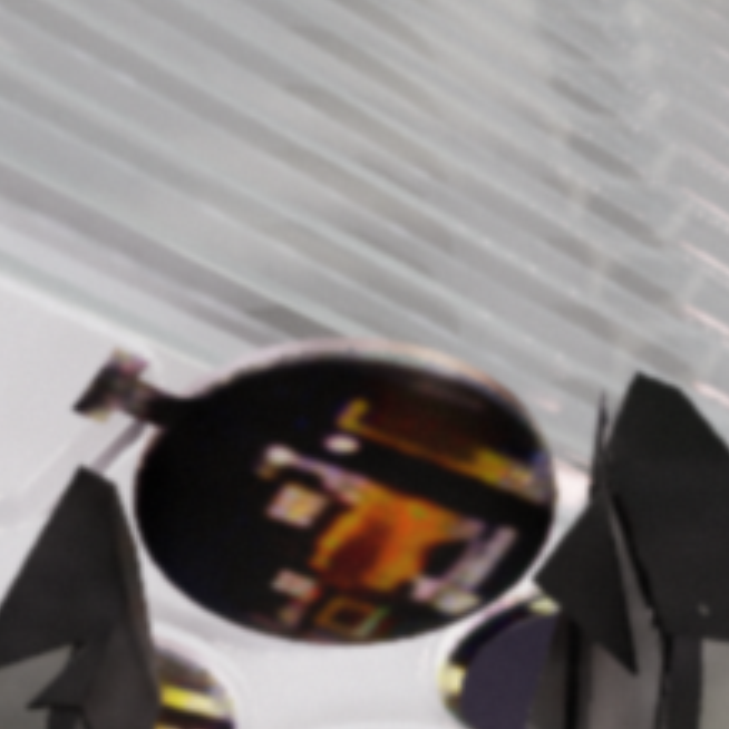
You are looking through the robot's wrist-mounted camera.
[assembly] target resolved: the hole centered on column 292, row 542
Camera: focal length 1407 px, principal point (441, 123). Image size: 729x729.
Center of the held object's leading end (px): (347, 491)
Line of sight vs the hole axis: 55 degrees

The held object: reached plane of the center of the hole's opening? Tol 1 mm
No
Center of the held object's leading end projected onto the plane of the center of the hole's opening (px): (347, 442)

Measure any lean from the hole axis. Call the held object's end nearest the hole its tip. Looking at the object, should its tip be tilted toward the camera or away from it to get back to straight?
toward

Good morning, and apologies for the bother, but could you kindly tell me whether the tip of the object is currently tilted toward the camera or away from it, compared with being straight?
Away

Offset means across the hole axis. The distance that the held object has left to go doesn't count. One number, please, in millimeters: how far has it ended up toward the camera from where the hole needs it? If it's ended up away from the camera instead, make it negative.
+19.0 mm

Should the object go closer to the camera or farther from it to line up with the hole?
Farther

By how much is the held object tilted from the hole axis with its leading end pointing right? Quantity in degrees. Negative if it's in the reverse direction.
1
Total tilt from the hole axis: 6 degrees
